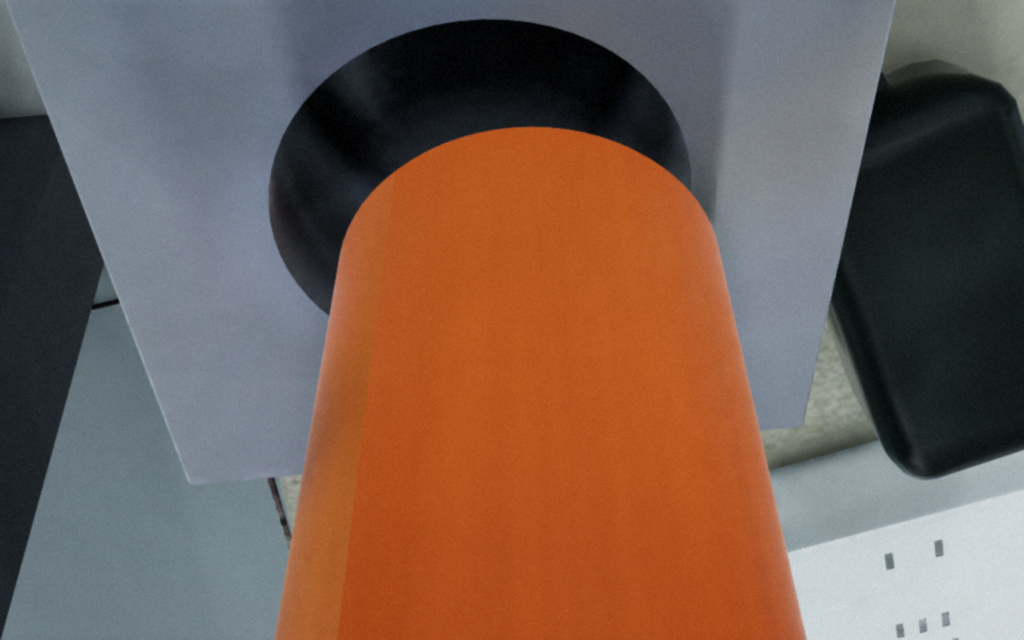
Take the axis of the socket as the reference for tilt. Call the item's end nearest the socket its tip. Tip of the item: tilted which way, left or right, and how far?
5.4° to the right
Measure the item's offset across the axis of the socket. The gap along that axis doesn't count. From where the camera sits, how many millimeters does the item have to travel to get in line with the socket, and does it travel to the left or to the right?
4.1 mm, to the left
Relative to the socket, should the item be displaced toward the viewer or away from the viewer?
Toward the viewer
